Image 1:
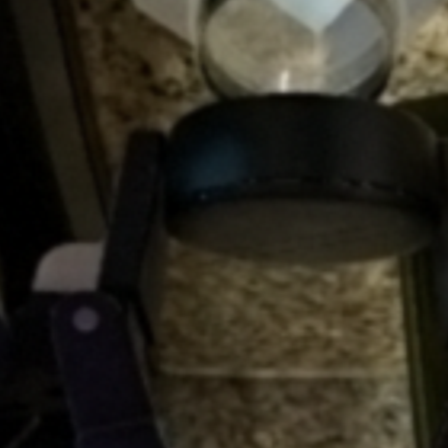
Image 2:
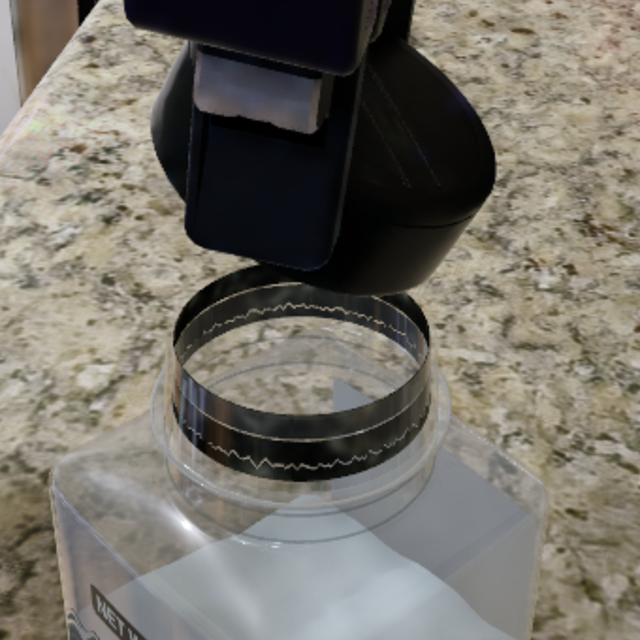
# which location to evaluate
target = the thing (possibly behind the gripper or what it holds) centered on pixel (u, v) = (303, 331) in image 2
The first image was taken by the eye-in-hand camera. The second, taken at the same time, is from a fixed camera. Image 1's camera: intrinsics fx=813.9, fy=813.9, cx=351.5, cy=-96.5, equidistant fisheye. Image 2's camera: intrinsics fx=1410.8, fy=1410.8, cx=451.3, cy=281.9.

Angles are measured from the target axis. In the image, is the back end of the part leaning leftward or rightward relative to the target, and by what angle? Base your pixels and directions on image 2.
Rightward, 26°

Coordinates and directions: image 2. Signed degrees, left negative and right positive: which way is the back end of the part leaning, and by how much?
+26°

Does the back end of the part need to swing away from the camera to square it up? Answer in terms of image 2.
Yes

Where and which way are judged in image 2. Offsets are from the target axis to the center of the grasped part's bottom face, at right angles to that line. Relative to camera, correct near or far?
Near
